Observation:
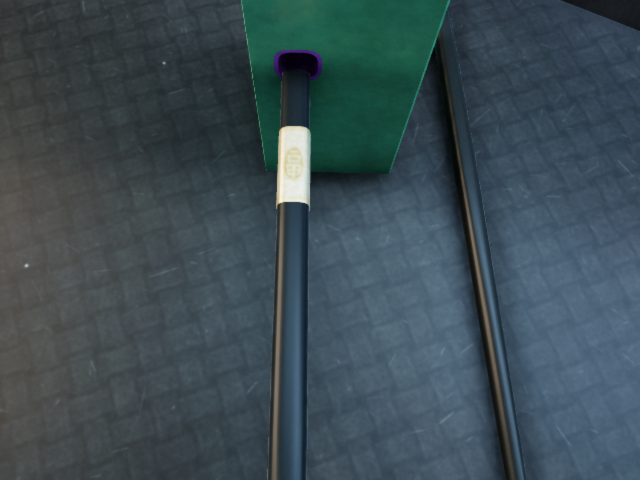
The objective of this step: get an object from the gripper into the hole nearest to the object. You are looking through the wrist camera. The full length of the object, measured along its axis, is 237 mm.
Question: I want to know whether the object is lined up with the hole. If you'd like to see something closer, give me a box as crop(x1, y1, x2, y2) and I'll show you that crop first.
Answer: crop(220, 30, 370, 180)
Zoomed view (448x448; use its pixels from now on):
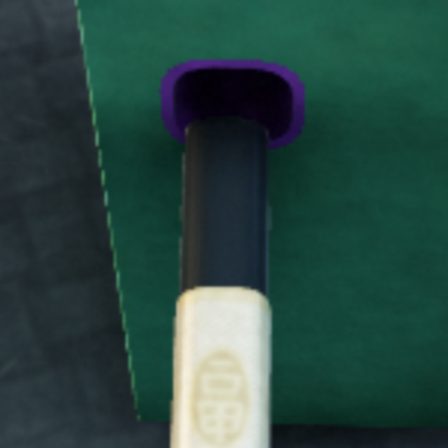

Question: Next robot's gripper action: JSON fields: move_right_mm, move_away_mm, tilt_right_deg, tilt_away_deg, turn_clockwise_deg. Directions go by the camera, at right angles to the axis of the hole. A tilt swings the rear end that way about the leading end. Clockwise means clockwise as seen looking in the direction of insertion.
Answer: {"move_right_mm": 0.4, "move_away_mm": -3.3, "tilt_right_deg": -1, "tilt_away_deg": 3, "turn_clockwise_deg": 0}
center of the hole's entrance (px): (232, 106)
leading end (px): (227, 139)
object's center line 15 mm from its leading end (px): (224, 288)
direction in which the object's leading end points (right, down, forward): [0.00, -0.93, 0.37]

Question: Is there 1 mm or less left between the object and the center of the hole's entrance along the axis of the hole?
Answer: yes
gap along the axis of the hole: 0.8 mm
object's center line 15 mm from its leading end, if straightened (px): (222, 294)
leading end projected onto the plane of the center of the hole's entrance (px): (227, 130)
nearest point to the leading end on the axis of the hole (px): (232, 115)
